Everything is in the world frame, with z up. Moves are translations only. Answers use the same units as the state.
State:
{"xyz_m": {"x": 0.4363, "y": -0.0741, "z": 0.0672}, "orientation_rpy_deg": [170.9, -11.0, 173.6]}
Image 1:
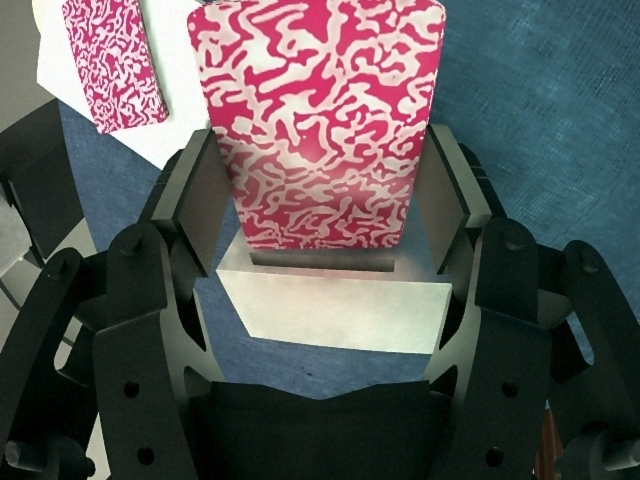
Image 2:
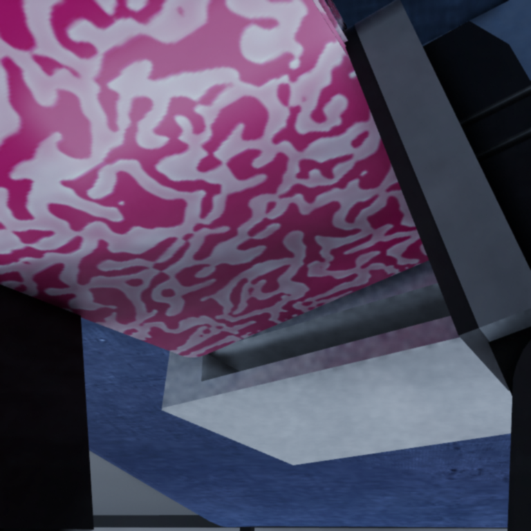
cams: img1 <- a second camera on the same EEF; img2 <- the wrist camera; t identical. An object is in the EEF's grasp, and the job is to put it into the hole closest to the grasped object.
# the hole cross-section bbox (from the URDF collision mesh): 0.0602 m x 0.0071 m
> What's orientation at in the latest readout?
[170.9, -11.0, 173.6]
